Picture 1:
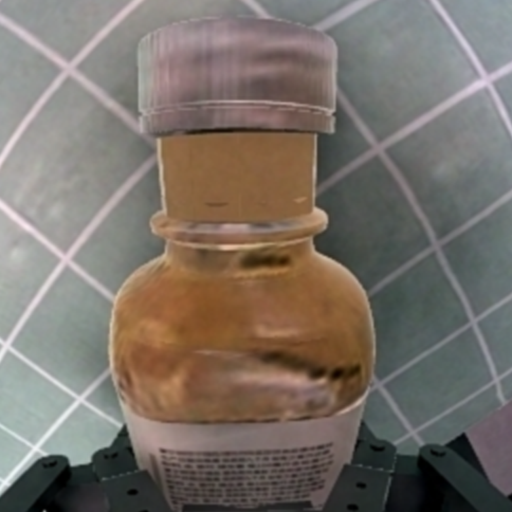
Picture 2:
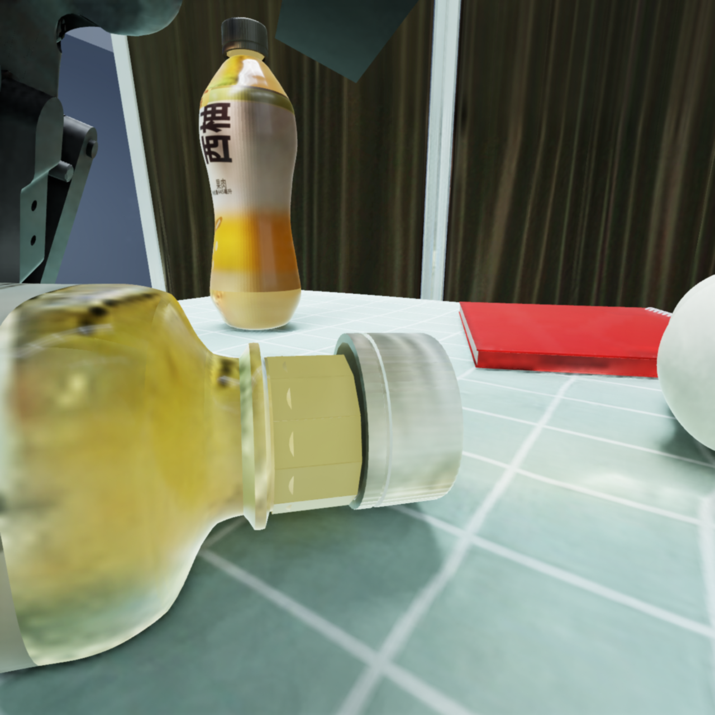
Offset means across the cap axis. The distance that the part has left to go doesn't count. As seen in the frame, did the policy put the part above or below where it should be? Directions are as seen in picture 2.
Below
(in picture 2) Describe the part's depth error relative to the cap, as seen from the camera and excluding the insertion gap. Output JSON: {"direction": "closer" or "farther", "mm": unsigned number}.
{"direction": "farther", "mm": 0.8}
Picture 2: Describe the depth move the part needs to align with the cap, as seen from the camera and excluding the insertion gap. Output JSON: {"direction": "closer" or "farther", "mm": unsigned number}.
{"direction": "closer", "mm": 0.8}
